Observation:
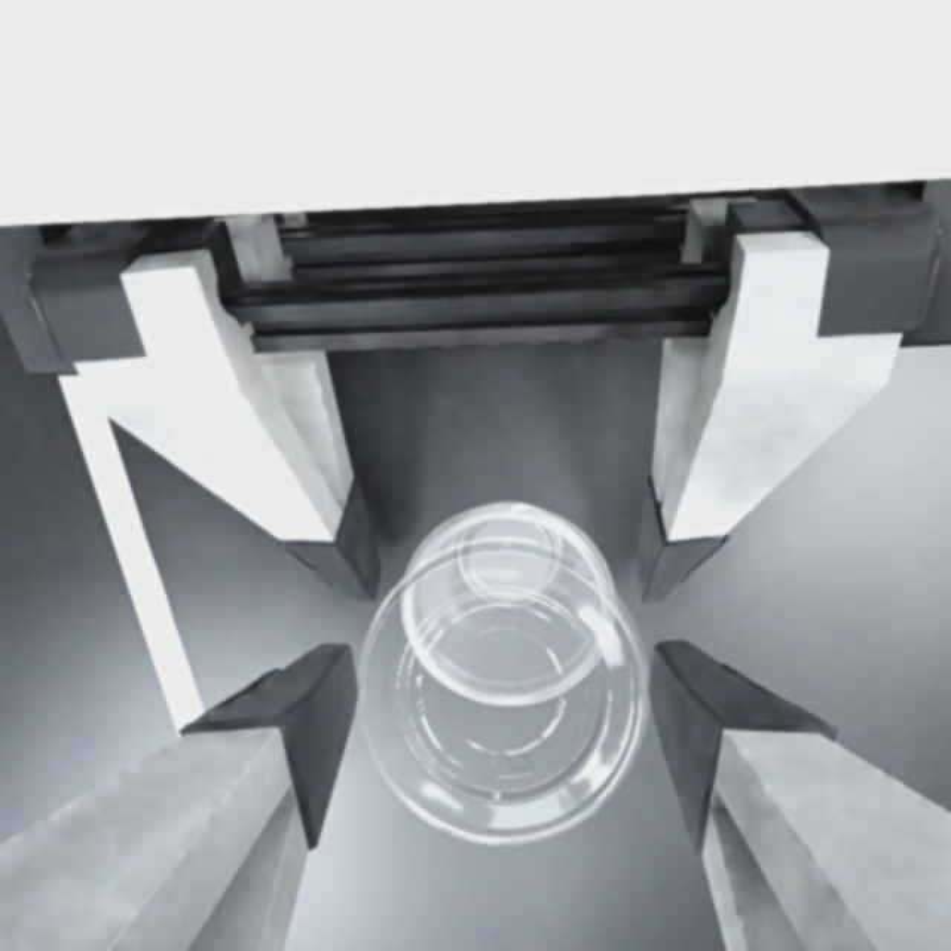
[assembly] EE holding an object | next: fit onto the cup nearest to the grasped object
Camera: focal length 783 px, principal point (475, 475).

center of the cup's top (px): (507, 609)
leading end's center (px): (502, 685)
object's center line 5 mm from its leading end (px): (501, 689)
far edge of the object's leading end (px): (492, 843)
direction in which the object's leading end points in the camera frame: [0.06, 0.15, 0.99]
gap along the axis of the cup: 33.2 mm
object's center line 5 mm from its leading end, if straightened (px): (501, 701)
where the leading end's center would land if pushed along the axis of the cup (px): (506, 606)
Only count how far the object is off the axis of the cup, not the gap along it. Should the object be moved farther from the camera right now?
Yes
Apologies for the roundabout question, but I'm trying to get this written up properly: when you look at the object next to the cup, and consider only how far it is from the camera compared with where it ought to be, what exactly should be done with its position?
Move it farther from the camera
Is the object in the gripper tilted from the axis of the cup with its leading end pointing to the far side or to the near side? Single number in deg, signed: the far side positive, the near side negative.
22
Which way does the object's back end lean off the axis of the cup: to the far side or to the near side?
near side
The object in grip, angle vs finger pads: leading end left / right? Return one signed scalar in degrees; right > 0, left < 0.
0
